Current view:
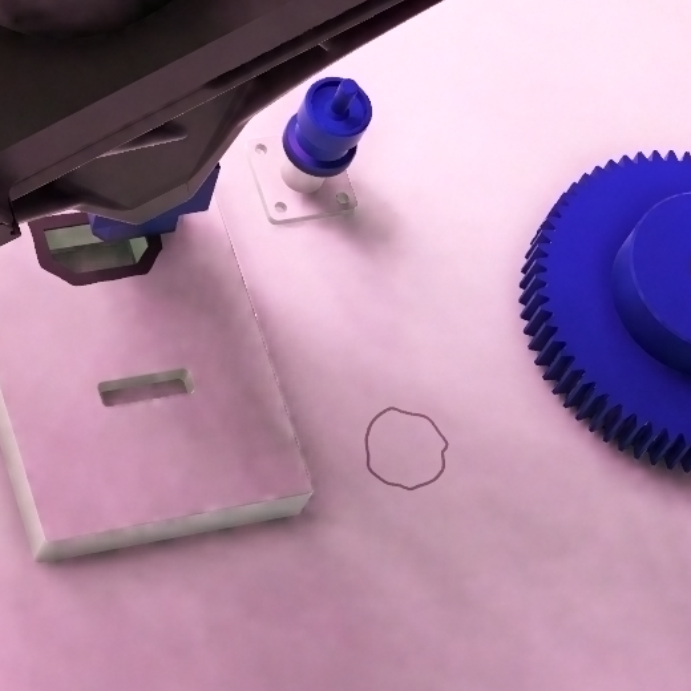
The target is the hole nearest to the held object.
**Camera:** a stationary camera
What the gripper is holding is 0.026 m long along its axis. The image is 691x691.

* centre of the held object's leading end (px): (135, 218)
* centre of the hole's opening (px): (98, 245)
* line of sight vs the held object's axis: 28 degrees
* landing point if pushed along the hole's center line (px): (132, 223)
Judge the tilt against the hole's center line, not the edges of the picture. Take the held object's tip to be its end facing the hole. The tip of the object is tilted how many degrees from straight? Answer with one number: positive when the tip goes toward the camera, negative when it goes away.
-4°
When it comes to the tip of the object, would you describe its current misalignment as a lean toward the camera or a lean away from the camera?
Away
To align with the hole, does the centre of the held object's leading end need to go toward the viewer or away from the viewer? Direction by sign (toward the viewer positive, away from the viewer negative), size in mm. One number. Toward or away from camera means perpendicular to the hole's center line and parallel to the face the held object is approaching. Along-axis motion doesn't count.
7.0
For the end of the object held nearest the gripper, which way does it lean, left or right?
left
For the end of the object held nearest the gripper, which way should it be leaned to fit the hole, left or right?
right
